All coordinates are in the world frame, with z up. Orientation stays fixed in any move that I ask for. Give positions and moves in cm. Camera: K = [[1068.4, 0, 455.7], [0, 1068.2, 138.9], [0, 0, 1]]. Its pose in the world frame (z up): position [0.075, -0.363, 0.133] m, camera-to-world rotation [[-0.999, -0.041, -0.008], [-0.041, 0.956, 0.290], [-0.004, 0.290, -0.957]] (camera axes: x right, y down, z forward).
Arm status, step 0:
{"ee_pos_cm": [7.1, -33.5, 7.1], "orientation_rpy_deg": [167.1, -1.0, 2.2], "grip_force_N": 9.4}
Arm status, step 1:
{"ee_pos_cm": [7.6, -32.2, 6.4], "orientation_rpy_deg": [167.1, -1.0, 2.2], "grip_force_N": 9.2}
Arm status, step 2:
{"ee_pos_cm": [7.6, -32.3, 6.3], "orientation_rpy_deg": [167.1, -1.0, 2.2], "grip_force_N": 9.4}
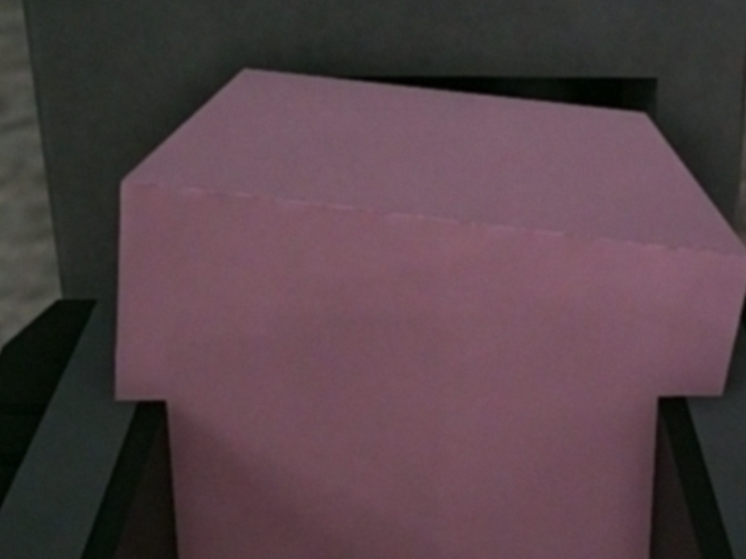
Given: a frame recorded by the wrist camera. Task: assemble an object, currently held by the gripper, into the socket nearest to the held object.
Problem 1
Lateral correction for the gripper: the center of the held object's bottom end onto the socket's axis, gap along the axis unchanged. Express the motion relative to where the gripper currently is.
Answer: [-0.3, 0.1, 0.0]
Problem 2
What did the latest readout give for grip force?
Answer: 9.4 N
